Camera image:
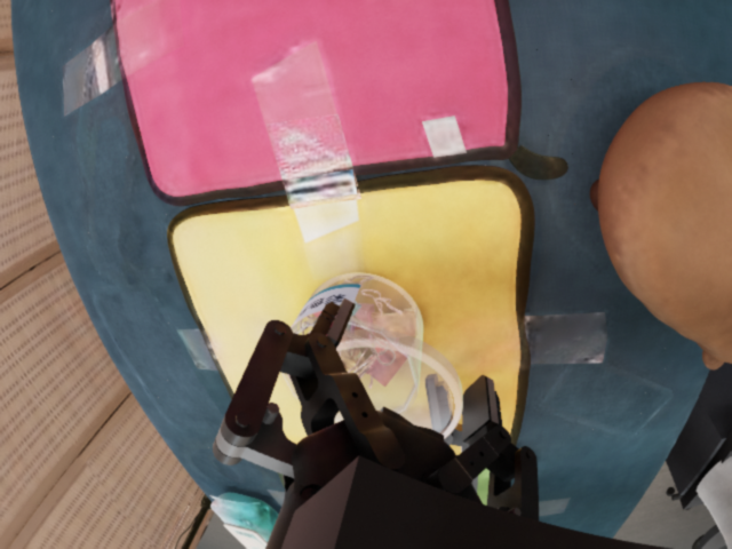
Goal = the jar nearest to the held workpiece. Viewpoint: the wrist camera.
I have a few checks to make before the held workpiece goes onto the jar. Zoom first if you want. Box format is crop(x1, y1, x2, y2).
crop(230, 169, 610, 549)
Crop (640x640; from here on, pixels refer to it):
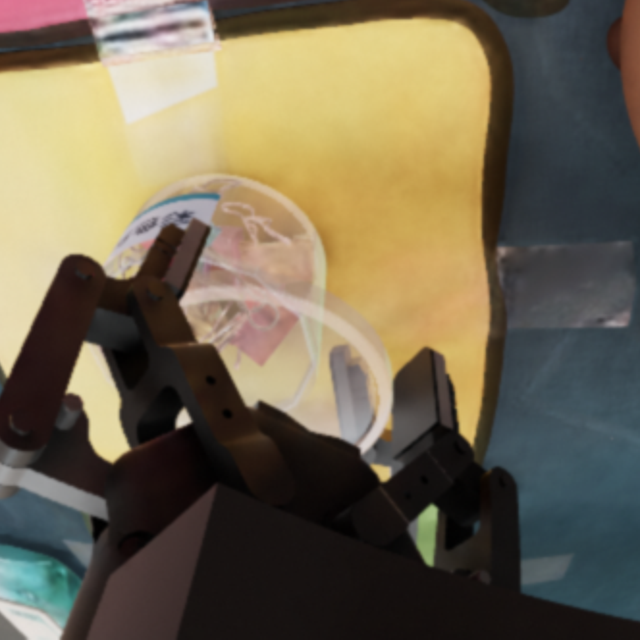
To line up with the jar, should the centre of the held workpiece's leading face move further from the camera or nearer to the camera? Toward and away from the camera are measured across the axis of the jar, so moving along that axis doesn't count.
Further
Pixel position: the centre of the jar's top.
[196, 353]
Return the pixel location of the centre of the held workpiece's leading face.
[253, 381]
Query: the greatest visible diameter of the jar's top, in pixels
234 px
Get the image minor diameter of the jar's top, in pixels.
166 px
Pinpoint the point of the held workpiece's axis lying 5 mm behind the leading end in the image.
[251, 390]
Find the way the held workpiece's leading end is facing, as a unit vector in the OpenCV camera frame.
[0.18, -0.44, 0.88]
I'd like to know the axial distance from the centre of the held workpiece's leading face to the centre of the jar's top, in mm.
13 mm
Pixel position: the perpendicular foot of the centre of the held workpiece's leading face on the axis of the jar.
[188, 376]
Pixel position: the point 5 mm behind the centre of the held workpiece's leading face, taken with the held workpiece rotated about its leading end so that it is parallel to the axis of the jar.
[251, 390]
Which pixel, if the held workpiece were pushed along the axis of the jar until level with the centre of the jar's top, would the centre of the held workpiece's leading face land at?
[258, 357]
